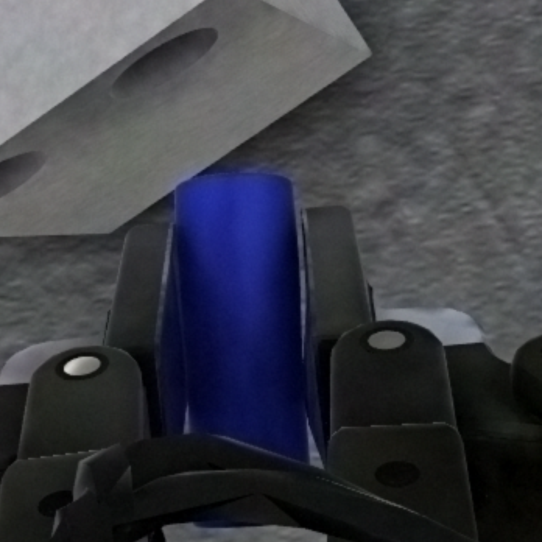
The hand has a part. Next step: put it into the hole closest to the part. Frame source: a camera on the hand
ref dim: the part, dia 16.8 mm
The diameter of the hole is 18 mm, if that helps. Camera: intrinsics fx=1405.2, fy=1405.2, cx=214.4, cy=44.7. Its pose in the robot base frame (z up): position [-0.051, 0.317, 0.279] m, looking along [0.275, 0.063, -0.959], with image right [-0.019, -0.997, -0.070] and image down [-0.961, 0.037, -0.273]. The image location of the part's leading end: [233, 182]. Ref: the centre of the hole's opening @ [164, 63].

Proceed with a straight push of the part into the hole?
No. Swing the part's rear end 27° right, pivoting on its leading end. Then slide it straight in.
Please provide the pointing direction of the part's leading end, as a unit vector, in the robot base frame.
[1.00, 0.04, 0.00]
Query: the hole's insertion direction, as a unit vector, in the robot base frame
[0.87, 0.49, 0.00]
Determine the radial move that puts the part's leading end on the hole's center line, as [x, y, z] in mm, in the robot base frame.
[0.2, -0.3, -0.2]
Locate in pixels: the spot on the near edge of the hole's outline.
[155, 48]
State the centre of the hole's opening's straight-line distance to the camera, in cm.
20.2 cm
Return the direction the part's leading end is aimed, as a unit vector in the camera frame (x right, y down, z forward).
[-0.06, -0.96, 0.27]
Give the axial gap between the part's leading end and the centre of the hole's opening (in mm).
20.0 mm
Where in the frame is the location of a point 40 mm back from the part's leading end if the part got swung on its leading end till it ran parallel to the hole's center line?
[387, 438]
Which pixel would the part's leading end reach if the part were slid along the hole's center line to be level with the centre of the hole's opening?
[162, 64]
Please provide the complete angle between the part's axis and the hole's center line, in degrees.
27°
